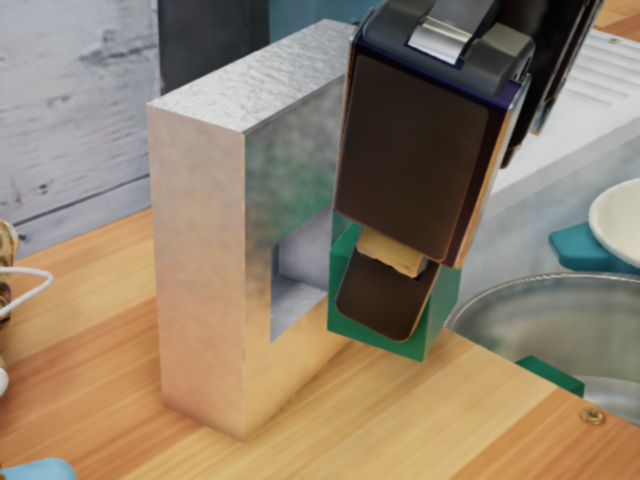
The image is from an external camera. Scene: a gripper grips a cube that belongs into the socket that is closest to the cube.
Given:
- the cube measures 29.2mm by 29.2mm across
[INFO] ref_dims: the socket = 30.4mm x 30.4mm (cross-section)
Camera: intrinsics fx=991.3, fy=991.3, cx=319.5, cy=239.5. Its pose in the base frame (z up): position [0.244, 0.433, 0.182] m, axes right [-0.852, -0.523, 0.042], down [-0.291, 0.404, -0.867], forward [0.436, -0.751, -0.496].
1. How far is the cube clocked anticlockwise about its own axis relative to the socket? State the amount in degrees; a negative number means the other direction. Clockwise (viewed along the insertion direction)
+6.8
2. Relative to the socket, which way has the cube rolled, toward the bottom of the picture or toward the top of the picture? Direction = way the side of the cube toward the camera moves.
Down
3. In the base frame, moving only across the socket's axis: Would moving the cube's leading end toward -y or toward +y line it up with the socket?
+y
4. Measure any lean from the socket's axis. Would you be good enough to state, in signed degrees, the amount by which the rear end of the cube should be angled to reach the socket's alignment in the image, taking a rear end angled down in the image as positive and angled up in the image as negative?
+1.6°
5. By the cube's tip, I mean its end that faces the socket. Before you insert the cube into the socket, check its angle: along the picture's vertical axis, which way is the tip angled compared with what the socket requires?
Down
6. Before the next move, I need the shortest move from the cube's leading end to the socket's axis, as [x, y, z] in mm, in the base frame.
[0.0, 18.3, 4.6]
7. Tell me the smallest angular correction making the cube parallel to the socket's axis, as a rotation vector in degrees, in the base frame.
[0, 2, -6]
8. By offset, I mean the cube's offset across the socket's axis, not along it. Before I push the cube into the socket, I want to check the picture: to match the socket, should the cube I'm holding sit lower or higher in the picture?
lower
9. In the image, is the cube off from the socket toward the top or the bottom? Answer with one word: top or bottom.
top
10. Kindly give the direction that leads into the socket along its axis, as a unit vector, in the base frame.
[1.00, 0.00, 0.00]
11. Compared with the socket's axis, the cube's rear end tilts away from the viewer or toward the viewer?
Away
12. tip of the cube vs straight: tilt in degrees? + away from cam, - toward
-6.3°
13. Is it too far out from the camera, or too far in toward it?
Too far out from the camera, 17.6 mm.
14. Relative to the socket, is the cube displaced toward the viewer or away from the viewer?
Away from the viewer
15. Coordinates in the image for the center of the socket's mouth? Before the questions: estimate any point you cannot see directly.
x=302, y=271
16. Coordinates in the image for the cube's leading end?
x=349, y=262
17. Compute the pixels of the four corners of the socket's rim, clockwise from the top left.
x=271, y=246, x=333, y=200, x=328, y=292, x=270, y=344
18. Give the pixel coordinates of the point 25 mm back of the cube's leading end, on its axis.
x=431, y=288
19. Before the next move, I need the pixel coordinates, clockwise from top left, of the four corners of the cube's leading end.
x=372, y=194, x=367, y=272, x=325, y=331, x=328, y=250
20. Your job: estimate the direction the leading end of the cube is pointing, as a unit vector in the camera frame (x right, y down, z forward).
[-0.90, -0.28, 0.33]
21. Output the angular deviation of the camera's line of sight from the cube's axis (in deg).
72.5 degrees
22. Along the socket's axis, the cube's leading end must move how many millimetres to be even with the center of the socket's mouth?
4.5 mm
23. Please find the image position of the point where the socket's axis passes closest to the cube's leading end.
x=316, y=276
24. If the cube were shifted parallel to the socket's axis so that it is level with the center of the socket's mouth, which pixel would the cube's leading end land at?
x=335, y=257
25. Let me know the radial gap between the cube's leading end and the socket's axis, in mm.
18.8 mm
